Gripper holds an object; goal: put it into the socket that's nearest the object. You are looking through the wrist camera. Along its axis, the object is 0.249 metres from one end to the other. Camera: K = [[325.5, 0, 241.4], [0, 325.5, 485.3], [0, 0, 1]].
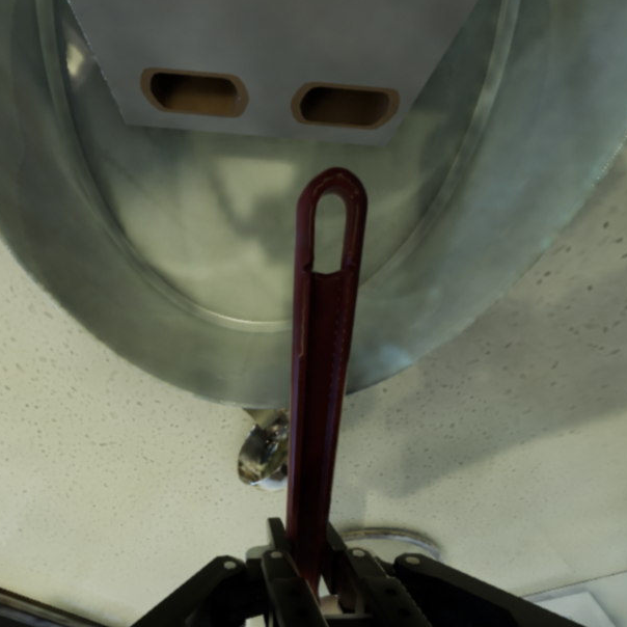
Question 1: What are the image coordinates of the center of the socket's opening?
(343, 107)
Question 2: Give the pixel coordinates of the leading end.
(334, 167)
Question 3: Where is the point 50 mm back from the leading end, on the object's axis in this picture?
(319, 362)
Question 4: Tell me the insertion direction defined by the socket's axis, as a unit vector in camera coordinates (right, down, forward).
[0.07, -0.94, -0.33]
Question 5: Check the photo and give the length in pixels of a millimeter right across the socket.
4.0
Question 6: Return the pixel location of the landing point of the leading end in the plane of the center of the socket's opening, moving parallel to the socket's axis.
(342, 107)
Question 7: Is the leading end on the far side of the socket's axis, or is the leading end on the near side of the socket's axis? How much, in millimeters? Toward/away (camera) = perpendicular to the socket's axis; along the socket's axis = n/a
0 mm
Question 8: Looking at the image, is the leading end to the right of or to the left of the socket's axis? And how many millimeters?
0 mm
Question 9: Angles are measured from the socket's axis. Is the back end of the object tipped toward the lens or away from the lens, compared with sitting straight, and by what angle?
Away from the lens, 9°
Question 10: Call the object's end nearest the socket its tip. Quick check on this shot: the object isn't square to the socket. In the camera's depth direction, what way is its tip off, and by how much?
Toward the camera, 9°
